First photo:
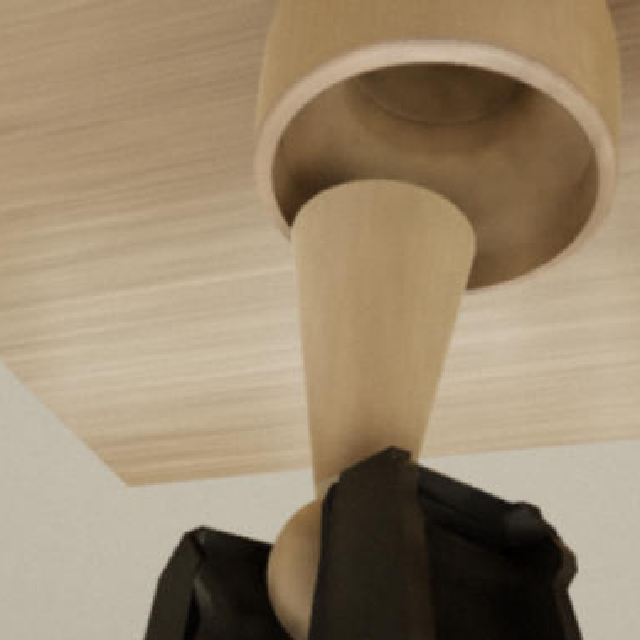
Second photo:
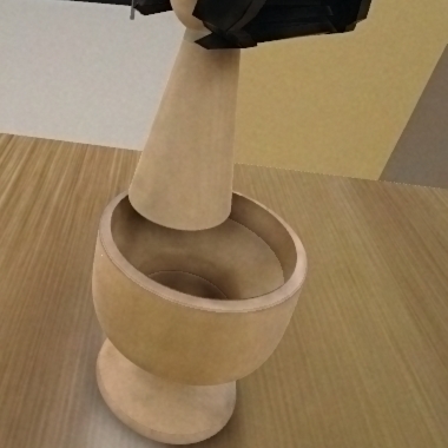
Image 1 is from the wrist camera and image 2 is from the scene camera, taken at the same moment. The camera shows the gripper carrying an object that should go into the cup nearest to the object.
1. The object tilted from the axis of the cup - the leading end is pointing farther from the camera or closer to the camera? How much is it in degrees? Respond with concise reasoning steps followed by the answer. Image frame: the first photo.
Leading end at [383, 241]
30 mm back along its center line: [366, 432]
If it were straight, that would be at [367, 431]
The difference has a component of 1.1 px farther from the camera
At about 4.14 px/mm, that's 1.1 / 4.14 = 0.3 mm
Its back end leans asin(0.3 / 30) = 1° that way, so its leading end points closer to the camera
Answer: 1° closer
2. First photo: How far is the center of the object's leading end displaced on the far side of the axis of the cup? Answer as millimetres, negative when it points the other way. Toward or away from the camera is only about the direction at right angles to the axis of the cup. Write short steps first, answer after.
The first photo: leading end at [383, 241], cup at [433, 188]
The second photo: leading end at [178, 199], cup at [200, 233]
Let g be the gap along the axis, d the offset away from the first photo's camera, and s the offset to the right in the first photo
s ≈ -6.2 mm
In the first photo it looks 7.4 mm out along the axis: 0.74 g + 0.67 d + 0.02 s = 7.4
In the second photo it looks -7.0 mm across the axis (right is positive): -0.99 d - 0.14 s = -7.0
Solving: g = 3.0 mm, d = 7.9 mm
Answer: 7.9
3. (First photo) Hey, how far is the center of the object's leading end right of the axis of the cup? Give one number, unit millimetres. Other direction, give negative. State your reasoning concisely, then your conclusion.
Leading end at [383, 241], cup at [433, 188]
Gap along the axis ≈ 2.8 mm
Pushed straight in, it lands at [384, 225]
Its miss has a component of 46.2 px left
Scale that way ≈ 7.47 px/mm
Offset = 46.2 / 7.47 = 6.2 mm
Answer: -6.2
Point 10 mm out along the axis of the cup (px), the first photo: [430, 247]
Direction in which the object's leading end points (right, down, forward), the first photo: [0.08, -0.88, 0.47]
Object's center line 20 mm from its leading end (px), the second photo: [193, 126]
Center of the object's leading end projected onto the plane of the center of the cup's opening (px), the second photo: [176, 209]
